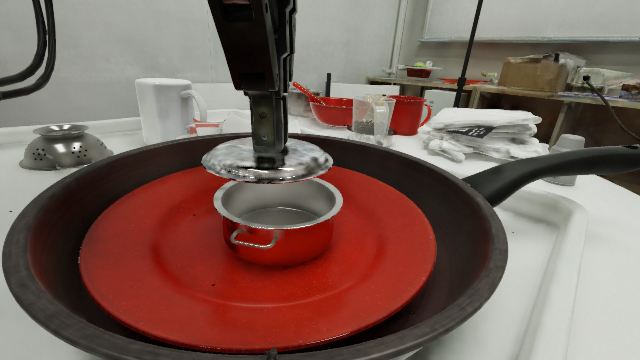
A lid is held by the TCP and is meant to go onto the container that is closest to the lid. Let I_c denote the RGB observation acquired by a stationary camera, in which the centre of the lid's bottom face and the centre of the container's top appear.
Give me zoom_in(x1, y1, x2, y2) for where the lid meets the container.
zoom_in(140, 20, 440, 320)
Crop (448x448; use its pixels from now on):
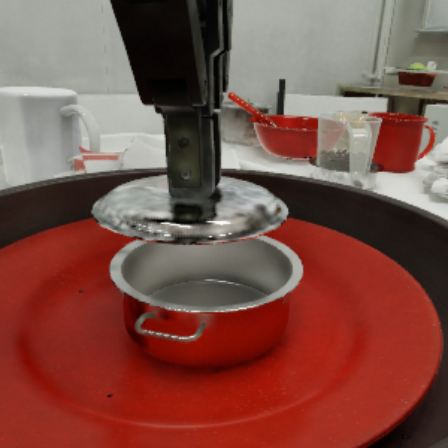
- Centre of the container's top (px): [209, 261]
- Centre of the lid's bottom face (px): [193, 207]
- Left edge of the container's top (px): [110, 261]
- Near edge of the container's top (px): [210, 312]
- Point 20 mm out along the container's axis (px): [209, 226]
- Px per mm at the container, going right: 1.9
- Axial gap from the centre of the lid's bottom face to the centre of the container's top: 28.8 mm
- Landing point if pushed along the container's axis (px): [193, 258]
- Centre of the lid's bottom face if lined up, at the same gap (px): [209, 210]
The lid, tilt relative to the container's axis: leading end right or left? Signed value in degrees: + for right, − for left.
0
